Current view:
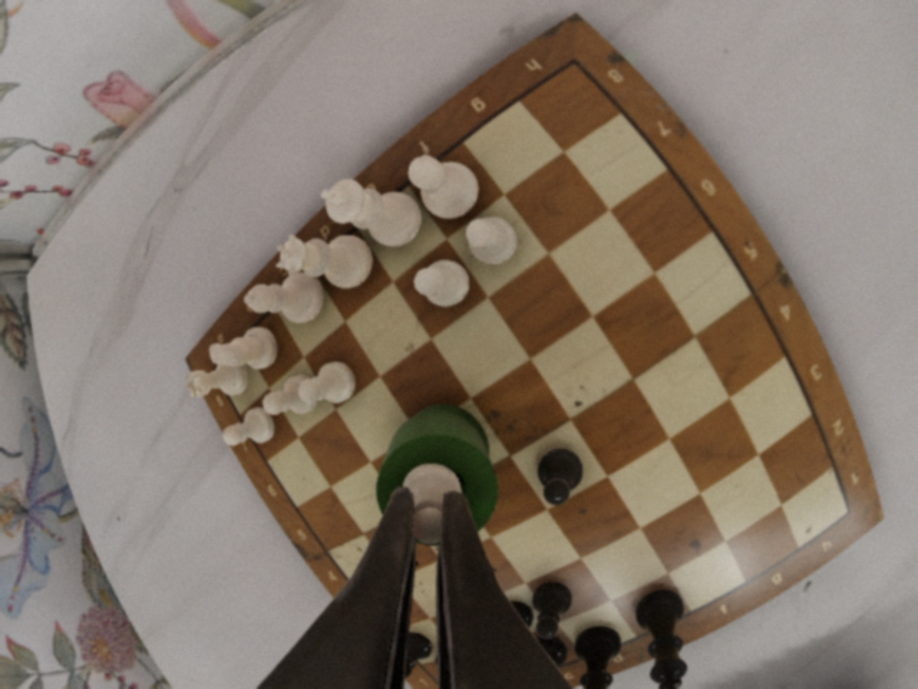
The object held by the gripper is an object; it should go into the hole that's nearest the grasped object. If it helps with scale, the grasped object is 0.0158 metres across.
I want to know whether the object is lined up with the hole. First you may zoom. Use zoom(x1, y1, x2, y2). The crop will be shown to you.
zoom(360, 420, 510, 570)
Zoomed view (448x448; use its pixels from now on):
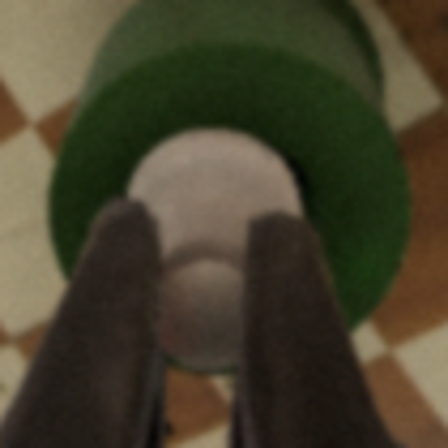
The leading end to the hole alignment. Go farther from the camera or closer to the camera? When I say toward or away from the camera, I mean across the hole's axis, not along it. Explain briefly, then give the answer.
Leading end at (213, 206), hole at (229, 220)
Gap along the axis ≈ 1.0 mm
Pushed straight in, it lands at (213, 202)
Its miss has a component of 17.5 px closer to the camera
Scale that way ≈ 10.02 px/mm
Offset = 17.5 / 10.02 = 1.7 mm
Final answer: Farther
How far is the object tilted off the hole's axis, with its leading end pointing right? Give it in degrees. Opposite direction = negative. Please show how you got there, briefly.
Leading end at (213, 206)
20 mm back along its center line: (207, 318)
If it were straight, that would be at (211, 301)
The difference has a component of 3.7 px left
At about 13.07 px/mm, that's 3.7 / 13.07 = 0.3 mm
Its back end leans asin(0.3 / 20) = 1° that way, so its leading end points right
Final answer: +1
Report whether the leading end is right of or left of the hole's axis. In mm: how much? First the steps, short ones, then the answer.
Leading end at (213, 206), hole at (229, 220)
Gap along the axis ≈ 1.0 mm
Pushed straight in, it lands at (213, 202)
Its miss has a component of 16.3 px left
Scale that way ≈ 10.89 px/mm
Offset = 16.3 / 10.89 = 1.5 mm
Final answer: Left, 1.5 mm
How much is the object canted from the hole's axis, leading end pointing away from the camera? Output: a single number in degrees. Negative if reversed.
-4
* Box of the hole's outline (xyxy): [140, 136, 319, 300]
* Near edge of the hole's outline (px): (230, 135)
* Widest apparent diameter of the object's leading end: 173 px
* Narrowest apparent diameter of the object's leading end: 154 px
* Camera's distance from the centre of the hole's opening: 12.2 cm
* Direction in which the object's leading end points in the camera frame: [-0.04, -0.12, 0.99]
